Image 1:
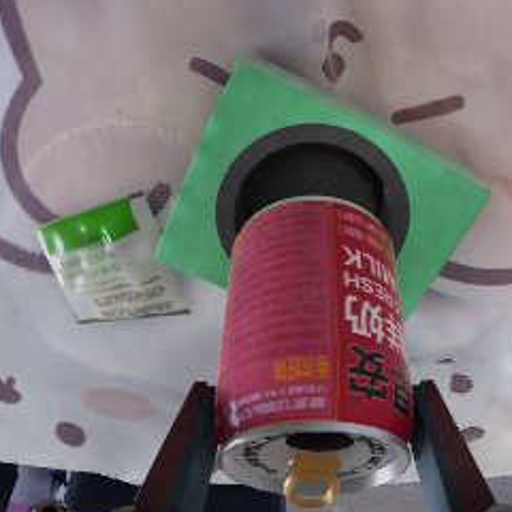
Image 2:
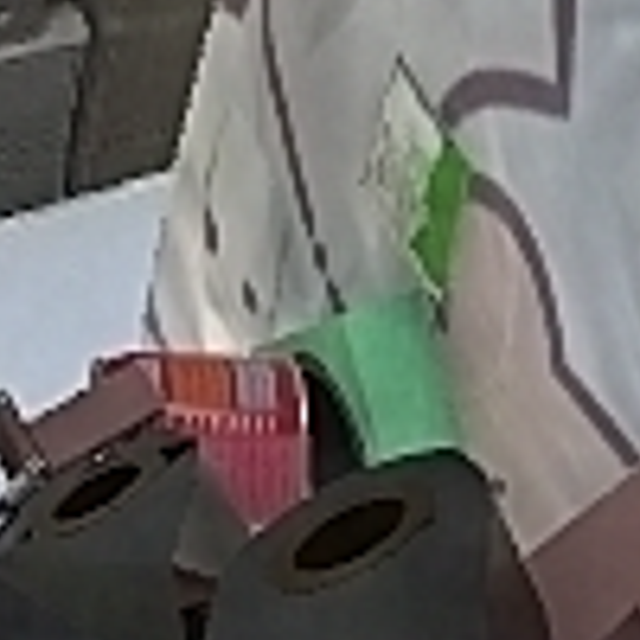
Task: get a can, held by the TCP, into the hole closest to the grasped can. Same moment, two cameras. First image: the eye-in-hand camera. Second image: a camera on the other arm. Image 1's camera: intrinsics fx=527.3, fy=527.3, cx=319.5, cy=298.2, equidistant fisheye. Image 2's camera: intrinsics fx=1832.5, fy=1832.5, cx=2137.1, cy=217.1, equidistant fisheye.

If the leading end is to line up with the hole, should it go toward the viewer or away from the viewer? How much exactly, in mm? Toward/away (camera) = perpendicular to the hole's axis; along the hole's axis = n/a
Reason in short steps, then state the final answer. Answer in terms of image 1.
Image 1: leading end at (313, 254), hole at (312, 219)
Image 2: leading end at (293, 442), hole at (328, 453)
Let g be the gap along the axis, d the offset away from image 1's camera, and s the offset to the right in image 1
s ≈ 0.0 mm
In image 1 it looks 14.2 mm out along the axis: 0.38 g + 0.92 d = 14.2
In image 2 it looks 13.2 mm out along the axis: 0.92 g + 0.16 d + 0.35 s = 13.2
Solving: g = 12.6 mm, d = 10.2 mm
So: 10.2 mm toward
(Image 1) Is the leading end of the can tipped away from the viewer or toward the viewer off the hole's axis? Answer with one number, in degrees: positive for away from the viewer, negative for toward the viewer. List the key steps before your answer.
Leading end at (313, 254)
50 mm back along its center line: (313, 361)
If it were straight, that would be at (313, 324)
The difference has a component of 42.5 px away from the viewer
At about 2.44 px/mm, that's 42.5 / 2.44 = 17.4 mm
Its rear end leans asin(17.4 / 50) = 20° that way, so its leading end points toward the viewer
So: -20
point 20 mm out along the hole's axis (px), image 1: (312, 239)
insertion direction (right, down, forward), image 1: [-0.02, -0.52, 0.86]
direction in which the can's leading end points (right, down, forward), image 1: [-0.01, -0.78, 0.62]
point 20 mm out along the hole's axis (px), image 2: (289, 470)
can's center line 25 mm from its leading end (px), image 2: (238, 442)
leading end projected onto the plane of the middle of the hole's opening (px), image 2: (317, 432)
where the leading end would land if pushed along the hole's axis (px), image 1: (312, 241)
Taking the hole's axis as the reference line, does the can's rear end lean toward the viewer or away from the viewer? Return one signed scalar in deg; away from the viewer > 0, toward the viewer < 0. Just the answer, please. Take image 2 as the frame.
9
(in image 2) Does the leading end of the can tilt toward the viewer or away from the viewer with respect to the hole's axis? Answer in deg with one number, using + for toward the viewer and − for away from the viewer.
9
